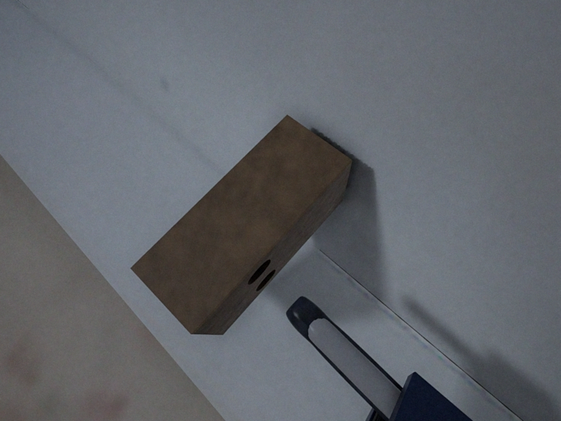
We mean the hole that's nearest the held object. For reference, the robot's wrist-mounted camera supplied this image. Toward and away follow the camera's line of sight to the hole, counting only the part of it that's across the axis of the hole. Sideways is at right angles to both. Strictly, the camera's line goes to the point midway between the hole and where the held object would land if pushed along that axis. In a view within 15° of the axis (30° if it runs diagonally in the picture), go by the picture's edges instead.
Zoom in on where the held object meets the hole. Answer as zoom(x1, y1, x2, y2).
zoom(210, 241, 390, 421)
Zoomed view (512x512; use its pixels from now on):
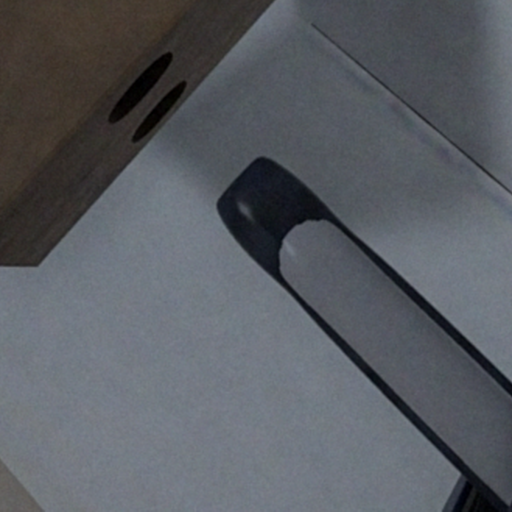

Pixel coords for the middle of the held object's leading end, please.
x=238, y=179

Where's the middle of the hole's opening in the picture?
x=141, y=88

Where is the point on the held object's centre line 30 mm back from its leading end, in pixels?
x=434, y=375

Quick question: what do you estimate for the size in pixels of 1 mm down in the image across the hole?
8.1

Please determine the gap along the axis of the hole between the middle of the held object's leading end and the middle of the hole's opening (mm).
16 mm

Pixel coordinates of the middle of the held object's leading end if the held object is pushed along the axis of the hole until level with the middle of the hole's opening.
x=140, y=89

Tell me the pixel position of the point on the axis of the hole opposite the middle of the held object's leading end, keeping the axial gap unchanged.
x=239, y=178

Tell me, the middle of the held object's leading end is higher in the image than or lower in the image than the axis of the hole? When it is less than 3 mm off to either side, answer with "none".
none

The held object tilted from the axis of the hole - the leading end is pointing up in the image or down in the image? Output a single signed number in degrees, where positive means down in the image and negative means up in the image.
-2

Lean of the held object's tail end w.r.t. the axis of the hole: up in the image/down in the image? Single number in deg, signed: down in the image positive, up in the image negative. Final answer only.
2

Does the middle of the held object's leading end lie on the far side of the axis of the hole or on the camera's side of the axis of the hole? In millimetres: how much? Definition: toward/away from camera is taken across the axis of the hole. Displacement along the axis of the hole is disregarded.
0 mm
